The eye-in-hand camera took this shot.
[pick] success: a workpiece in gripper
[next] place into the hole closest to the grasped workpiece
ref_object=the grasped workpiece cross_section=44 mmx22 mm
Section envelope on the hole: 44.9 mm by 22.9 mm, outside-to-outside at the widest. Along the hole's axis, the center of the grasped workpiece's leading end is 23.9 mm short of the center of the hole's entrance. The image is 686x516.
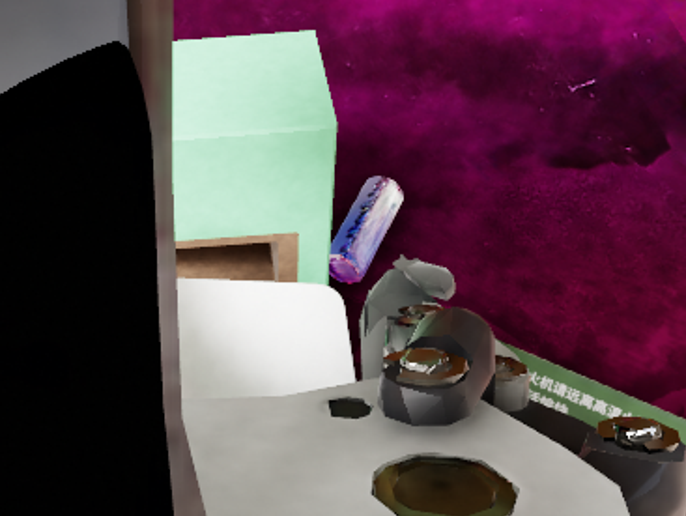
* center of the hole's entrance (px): (191, 280)
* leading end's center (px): (235, 308)
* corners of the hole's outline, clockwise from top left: (97, 254), (277, 241), (278, 304), (110, 316)
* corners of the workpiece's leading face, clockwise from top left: (147, 275), (333, 283), (312, 337), (142, 331)
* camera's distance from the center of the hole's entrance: 21.5 cm
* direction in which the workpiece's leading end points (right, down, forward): [-0.03, -0.82, 0.57]
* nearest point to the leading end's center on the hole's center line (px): (193, 351)
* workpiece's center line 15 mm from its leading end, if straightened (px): (239, 360)
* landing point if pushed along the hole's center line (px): (229, 236)
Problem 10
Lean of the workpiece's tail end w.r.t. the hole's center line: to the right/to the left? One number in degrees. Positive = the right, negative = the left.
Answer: -0.6
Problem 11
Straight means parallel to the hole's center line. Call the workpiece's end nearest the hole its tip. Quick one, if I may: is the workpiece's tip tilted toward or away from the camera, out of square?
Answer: Toward
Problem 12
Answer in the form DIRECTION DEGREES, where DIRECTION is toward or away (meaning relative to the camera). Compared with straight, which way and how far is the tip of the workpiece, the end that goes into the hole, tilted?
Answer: toward 8.3
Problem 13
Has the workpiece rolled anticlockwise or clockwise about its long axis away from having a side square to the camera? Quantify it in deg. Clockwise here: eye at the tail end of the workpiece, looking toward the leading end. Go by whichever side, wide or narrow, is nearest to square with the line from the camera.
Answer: 9.9° clockwise
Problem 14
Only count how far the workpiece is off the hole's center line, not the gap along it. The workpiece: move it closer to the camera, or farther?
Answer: Farther
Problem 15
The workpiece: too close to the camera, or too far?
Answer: Too close
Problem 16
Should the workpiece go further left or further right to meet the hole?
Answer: left
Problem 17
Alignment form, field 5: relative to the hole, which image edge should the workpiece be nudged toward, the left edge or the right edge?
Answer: Left edge
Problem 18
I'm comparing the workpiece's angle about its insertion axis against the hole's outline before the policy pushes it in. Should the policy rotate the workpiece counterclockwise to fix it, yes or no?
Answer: Yes.
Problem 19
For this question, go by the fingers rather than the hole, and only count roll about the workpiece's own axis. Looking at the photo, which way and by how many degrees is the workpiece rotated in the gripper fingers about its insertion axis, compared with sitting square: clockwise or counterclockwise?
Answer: clockwise, 11.5°
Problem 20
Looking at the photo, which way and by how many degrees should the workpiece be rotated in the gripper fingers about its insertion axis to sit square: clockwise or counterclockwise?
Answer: counterclockwise, 11.5°
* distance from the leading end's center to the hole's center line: 17.7 mm
